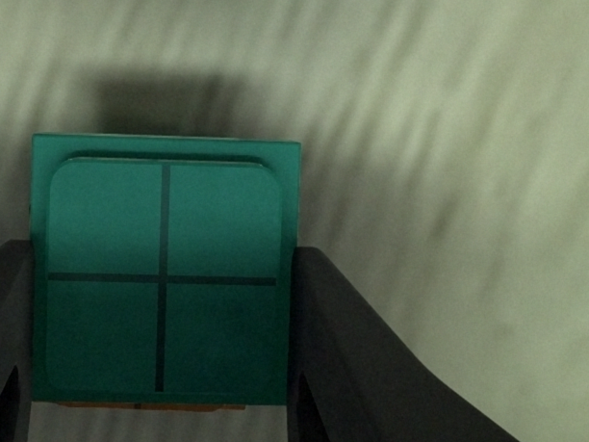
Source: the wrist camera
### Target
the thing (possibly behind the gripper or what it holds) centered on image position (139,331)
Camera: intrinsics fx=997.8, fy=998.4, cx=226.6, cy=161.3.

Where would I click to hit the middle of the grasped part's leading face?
[164, 260]

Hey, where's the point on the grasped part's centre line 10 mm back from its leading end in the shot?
[163, 272]

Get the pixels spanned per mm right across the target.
7.3

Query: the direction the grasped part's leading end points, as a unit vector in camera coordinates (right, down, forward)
[-0.05, -0.05, 1.00]

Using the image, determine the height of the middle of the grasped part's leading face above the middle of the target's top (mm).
5.7 mm

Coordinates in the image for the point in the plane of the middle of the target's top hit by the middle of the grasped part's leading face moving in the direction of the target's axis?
[166, 239]

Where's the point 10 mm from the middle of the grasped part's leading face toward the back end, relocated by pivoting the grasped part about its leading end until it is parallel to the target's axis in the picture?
[161, 299]

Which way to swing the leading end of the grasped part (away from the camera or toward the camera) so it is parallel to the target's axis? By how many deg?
Toward, 19°

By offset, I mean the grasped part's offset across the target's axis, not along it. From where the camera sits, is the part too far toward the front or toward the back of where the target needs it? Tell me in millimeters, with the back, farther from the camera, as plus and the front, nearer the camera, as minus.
-14.5 mm

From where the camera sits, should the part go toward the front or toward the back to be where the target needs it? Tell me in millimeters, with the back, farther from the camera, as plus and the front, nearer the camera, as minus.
+14.5 mm

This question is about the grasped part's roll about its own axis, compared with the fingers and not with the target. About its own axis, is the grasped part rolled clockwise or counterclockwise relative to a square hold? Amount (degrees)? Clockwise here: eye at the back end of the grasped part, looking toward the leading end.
0°

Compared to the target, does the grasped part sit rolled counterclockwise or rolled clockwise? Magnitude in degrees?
Counterclockwise, 1°
